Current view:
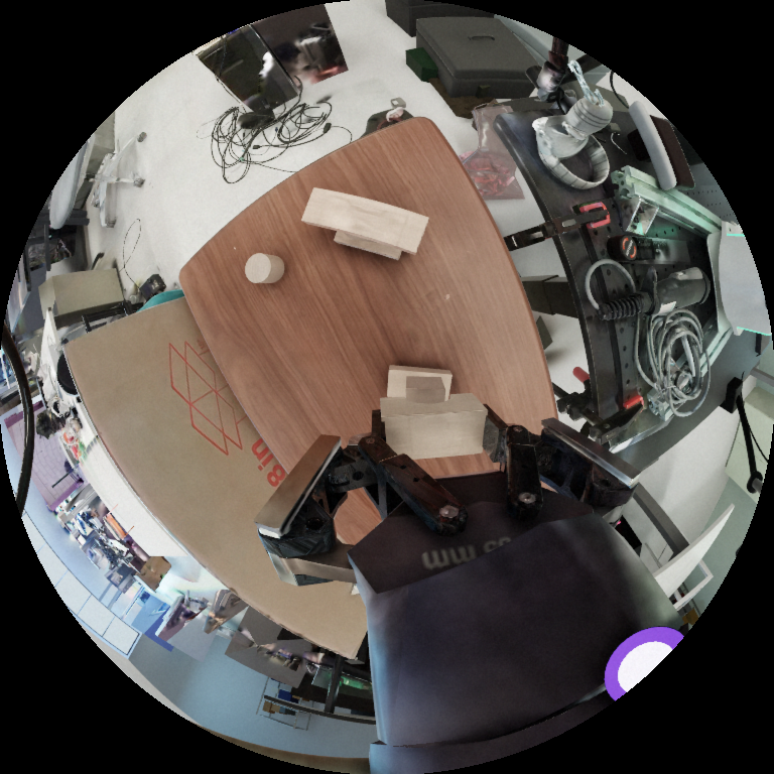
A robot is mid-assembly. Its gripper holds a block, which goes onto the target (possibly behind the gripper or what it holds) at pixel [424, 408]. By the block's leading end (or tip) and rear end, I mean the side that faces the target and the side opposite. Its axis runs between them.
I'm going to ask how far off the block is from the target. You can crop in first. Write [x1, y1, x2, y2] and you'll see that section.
[370, 340, 520, 490]
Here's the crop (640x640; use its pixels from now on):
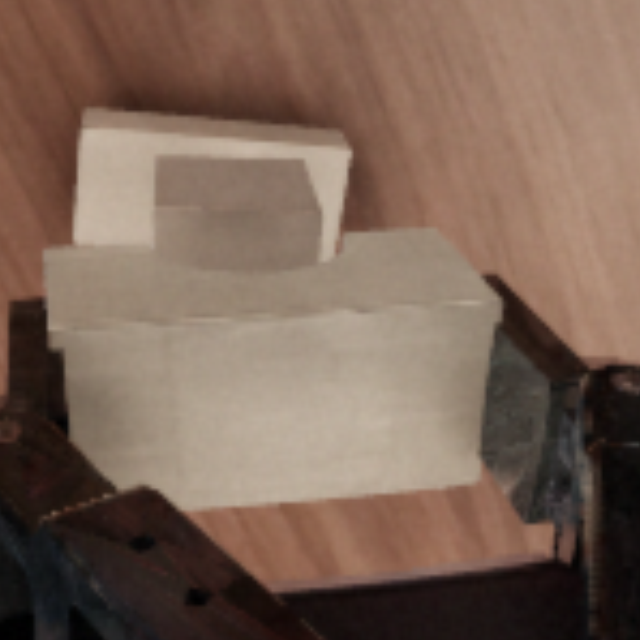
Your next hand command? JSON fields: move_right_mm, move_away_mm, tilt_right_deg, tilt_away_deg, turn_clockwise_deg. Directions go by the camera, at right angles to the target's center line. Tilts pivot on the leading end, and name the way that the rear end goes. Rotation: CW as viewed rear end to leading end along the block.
{"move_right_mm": -1.0, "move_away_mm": 3.5, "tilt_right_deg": -7, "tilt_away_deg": 1, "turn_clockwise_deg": 2}
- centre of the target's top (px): (234, 291)
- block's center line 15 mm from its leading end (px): (262, 367)
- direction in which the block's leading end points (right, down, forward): [-0.04, -0.31, 0.95]
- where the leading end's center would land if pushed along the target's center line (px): (237, 272)
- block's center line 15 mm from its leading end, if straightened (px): (250, 370)
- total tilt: 7°
